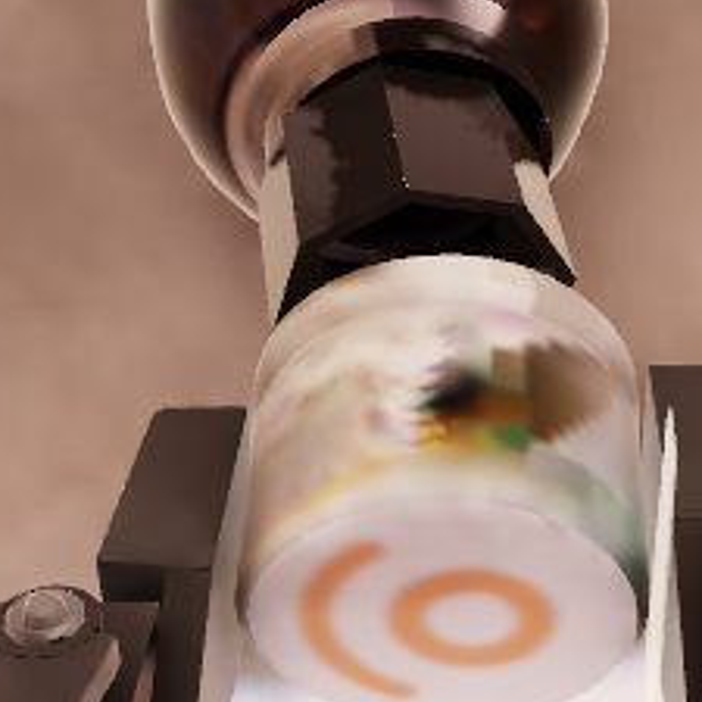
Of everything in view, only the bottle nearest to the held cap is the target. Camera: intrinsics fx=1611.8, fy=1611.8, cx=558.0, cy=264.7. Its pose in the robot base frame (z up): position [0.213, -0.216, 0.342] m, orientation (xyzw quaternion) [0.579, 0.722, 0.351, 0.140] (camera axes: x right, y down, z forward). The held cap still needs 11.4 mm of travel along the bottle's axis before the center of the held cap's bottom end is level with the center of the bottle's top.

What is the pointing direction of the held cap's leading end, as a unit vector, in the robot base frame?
[-0.05, 0.16, -0.99]
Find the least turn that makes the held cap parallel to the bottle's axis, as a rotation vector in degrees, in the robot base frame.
[-9, -3, 0]
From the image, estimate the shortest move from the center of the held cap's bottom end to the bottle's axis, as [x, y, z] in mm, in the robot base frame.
[0.4, -0.2, 0.0]
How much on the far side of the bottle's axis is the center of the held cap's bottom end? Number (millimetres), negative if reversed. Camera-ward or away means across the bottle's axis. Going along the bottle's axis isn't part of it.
0
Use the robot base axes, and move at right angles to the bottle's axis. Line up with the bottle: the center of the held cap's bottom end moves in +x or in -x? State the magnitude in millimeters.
0 mm
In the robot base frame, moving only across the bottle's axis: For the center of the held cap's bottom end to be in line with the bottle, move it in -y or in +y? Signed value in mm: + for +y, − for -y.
0
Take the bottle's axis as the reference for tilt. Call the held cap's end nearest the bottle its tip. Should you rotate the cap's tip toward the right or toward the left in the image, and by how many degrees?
Toward the left, 10°
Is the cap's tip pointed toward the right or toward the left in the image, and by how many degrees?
Toward the right, 10°
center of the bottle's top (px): [424, 305]
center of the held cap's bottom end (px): [449, 399]
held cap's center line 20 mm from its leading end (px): [444, 608]
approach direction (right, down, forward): [-0.20, -0.67, 0.71]
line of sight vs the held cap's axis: 48°
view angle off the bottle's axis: 45°
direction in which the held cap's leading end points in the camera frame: [-0.03, -0.69, 0.73]
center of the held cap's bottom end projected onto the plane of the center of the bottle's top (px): [428, 302]
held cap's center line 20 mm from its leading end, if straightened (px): [492, 602]
